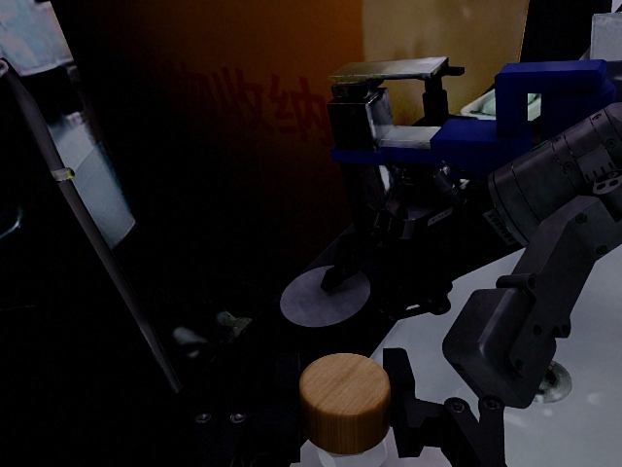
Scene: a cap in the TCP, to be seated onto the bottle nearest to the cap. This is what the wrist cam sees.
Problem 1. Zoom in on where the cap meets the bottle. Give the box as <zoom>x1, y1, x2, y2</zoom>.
<zoom>300, 337, 430, 467</zoom>
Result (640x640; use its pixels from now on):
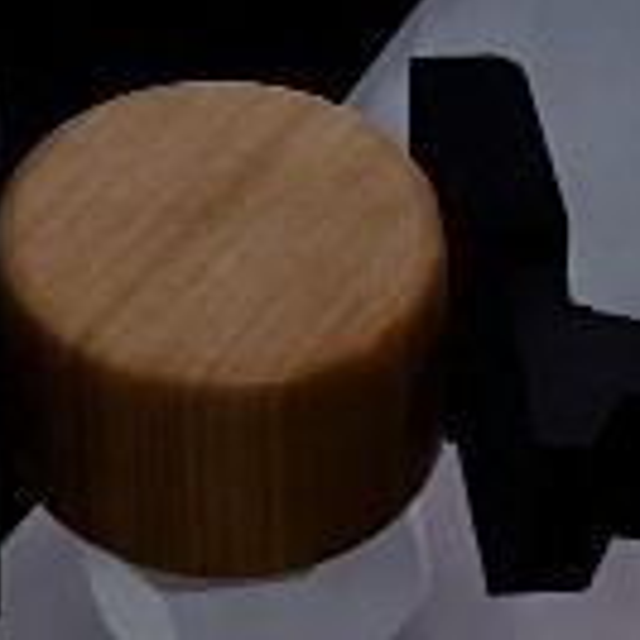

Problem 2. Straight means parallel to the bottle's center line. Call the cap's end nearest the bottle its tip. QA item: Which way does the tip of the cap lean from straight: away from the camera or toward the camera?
The tip leans 6° toward the camera.

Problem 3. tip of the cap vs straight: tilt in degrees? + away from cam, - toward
-6°

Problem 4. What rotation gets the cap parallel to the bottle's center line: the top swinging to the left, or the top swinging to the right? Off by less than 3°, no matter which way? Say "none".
left

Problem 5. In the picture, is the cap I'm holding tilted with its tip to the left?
Yes
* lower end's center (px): (223, 406)
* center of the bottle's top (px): (228, 435)
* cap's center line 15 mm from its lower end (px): (217, 233)
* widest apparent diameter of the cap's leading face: 442 px
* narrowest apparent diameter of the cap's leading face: 327 px
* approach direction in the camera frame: [0.23, 0.82, 0.53]
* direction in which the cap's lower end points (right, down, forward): [0.05, 0.91, 0.41]
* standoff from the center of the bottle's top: 3 mm
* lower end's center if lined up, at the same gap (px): (218, 404)
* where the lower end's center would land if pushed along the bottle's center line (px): (233, 437)
